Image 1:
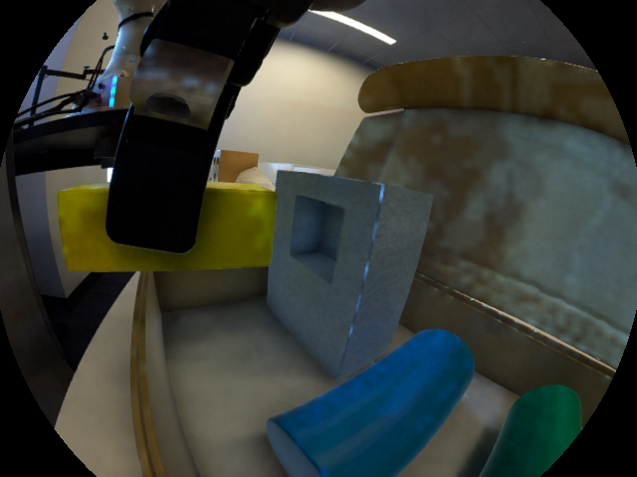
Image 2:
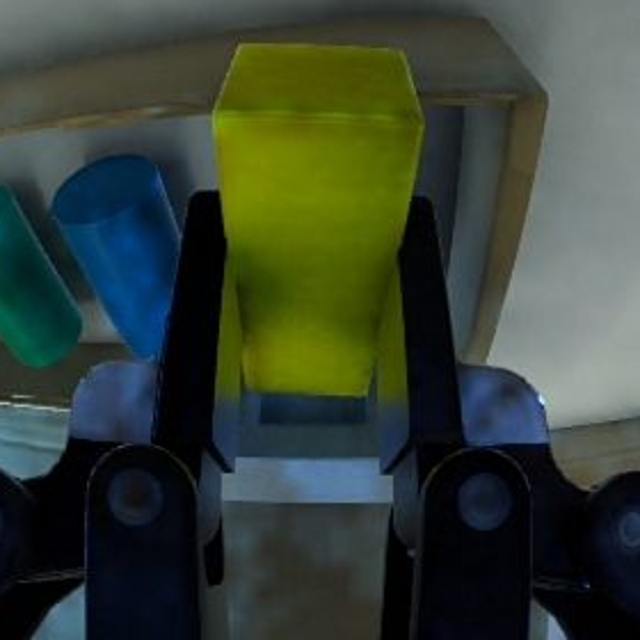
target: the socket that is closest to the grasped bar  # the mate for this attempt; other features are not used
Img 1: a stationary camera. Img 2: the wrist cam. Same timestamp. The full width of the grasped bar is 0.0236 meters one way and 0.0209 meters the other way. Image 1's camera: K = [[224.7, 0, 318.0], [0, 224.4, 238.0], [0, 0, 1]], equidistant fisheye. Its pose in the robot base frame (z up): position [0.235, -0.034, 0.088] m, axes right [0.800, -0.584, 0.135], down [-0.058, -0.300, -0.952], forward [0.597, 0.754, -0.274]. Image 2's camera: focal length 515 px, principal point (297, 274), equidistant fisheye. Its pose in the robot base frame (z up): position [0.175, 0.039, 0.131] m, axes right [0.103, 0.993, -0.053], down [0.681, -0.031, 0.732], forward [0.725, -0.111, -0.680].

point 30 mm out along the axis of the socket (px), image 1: (227, 240)
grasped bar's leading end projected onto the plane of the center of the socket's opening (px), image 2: (314, 395)
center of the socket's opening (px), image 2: (308, 377)
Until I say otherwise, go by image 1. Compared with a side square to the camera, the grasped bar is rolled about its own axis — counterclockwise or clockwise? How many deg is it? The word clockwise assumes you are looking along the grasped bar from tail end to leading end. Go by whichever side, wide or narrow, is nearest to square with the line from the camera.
clockwise, 13°
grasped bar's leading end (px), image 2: (308, 351)
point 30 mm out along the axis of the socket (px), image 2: (294, 295)
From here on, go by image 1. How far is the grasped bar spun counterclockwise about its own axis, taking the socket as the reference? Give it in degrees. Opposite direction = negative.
0
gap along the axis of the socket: 0.0182 m
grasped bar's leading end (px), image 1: (263, 220)
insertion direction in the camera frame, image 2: [0.10, 0.68, 0.73]
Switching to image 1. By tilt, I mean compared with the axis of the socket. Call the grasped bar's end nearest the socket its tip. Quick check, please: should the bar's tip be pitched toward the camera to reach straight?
No
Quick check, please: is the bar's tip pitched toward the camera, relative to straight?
Yes
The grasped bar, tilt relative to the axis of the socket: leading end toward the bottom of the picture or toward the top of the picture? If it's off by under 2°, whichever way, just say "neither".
down
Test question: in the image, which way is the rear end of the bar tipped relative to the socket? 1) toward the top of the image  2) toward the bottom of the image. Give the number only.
1
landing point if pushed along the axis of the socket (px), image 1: (311, 219)
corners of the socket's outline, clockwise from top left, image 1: (296, 193), (344, 207), (331, 285), (289, 254)
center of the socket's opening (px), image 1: (312, 235)
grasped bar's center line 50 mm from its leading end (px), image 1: (104, 221)
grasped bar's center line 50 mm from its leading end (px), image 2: (317, 141)
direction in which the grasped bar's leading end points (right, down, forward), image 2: [-0.01, 0.67, 0.74]
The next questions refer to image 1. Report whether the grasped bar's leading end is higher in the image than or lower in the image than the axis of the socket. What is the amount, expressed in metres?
higher, 0.0054 m
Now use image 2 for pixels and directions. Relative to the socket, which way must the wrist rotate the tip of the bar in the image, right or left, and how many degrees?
Right, 6 degrees
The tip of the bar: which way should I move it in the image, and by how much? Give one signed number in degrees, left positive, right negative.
-6°
